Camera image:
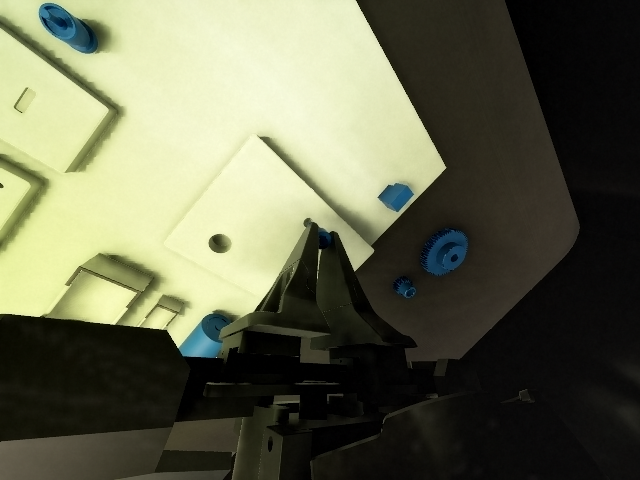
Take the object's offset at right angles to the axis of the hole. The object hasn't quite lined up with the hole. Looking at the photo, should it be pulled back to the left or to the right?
It should be pulled back to the right.

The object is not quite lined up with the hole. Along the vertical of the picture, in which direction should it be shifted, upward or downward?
Downward

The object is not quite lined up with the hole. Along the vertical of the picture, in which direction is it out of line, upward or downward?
Upward
